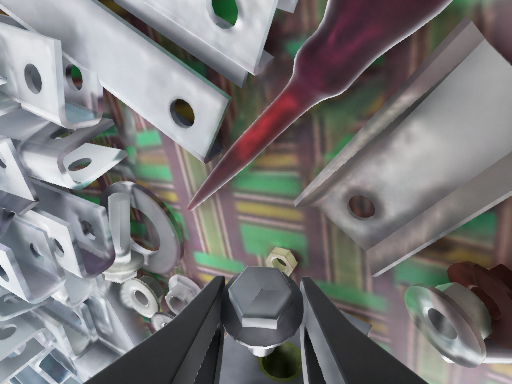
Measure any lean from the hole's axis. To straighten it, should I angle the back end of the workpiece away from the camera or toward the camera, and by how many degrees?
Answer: Away from the camera, 16 degrees

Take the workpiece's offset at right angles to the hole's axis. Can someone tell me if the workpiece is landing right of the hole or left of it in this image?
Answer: It's landing left of it.
